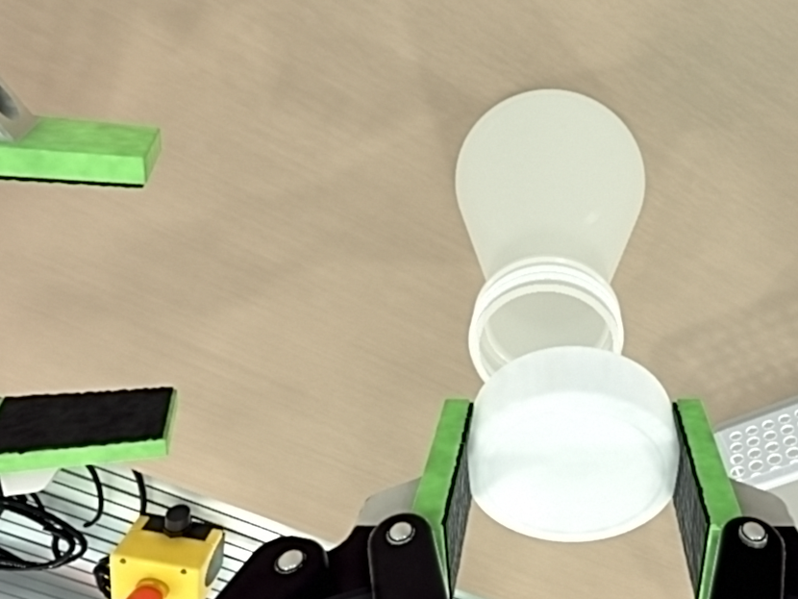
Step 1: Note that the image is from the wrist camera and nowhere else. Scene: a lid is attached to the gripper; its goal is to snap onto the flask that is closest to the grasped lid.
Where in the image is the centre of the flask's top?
(547, 350)
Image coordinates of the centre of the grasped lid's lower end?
(572, 421)
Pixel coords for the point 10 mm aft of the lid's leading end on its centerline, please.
(572, 450)
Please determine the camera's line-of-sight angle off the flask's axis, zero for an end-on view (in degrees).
34
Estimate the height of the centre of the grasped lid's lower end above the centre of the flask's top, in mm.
23.3
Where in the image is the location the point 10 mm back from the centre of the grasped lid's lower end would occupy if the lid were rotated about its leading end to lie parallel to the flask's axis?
(573, 447)
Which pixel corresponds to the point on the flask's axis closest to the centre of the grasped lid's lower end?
(546, 400)
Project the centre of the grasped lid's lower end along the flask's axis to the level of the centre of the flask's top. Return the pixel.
(570, 370)
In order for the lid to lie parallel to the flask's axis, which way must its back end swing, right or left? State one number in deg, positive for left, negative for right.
-1
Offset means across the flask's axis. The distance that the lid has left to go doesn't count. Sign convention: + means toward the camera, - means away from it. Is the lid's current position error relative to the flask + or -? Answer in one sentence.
The error is -.
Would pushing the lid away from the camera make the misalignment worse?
Yes
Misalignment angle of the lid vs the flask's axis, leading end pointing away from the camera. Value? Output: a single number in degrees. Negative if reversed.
-5
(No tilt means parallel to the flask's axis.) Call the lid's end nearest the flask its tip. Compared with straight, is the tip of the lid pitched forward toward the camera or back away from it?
The tip is pitched forward toward the camera.
